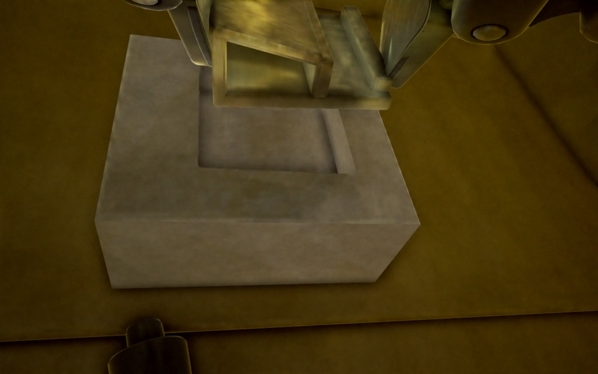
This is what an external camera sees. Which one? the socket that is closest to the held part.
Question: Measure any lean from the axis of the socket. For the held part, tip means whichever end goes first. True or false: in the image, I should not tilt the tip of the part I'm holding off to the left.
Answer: False
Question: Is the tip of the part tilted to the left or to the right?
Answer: The tip is tilted to the right.
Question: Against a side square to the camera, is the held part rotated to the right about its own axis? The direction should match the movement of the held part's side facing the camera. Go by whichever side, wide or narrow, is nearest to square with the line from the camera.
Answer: yes
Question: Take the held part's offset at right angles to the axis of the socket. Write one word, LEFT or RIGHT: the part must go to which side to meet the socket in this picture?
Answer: LEFT
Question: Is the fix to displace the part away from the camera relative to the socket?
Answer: No
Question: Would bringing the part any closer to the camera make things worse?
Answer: No
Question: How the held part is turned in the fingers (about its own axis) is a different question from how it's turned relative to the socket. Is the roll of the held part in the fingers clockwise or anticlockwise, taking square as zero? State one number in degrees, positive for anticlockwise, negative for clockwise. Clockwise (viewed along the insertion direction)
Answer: 10
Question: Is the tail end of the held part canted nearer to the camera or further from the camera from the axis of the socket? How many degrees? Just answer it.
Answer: 3° further
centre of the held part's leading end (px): (292, 61)
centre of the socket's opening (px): (273, 114)
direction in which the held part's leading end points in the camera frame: [-0.12, 0.68, 0.72]
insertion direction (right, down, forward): [-0.22, 0.62, 0.75]
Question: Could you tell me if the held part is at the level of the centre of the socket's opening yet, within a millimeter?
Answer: no
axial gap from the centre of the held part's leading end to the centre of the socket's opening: 18.6 mm
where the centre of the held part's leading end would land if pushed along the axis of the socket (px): (280, 113)
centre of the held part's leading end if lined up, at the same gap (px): (285, 61)
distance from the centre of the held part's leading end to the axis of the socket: 2.2 mm
